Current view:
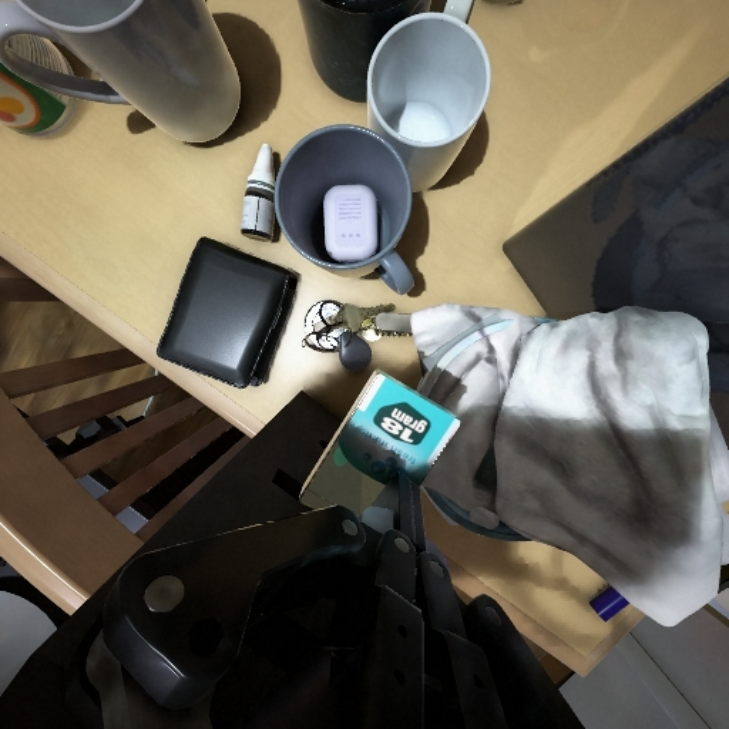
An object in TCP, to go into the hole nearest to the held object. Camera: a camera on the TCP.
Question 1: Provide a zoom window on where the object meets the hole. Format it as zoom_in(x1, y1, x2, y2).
zoom_in(170, 330, 510, 670)
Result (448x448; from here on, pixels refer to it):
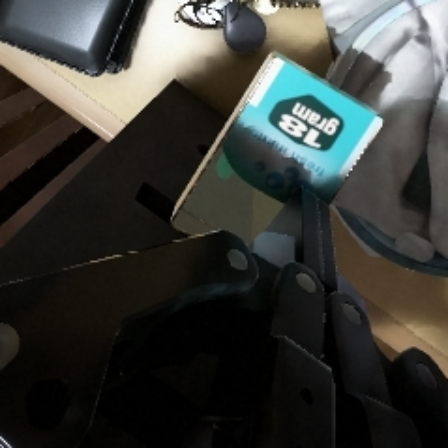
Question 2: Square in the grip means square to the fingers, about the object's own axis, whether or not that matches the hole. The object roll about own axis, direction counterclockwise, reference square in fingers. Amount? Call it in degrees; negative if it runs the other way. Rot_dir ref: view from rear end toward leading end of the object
-1
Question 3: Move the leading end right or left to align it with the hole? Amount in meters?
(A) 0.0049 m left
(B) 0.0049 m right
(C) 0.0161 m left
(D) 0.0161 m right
C
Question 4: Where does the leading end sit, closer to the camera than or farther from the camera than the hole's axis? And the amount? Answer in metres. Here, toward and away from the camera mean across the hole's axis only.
closer, 0.0113 m
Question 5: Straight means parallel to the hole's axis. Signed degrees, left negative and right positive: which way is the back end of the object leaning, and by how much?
-7°
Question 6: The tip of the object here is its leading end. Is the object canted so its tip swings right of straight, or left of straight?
Right
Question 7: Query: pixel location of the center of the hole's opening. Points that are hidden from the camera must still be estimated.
(184, 222)
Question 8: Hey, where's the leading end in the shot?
(223, 244)
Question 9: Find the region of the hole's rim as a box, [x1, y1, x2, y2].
[133, 180, 231, 267]
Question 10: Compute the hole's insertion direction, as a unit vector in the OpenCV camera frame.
[-0.61, 0.78, 0.11]
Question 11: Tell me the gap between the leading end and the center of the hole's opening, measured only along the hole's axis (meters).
0.0104 m
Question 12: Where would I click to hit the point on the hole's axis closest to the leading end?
(200, 203)
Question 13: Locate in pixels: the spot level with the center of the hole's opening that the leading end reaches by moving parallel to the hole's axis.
(206, 265)
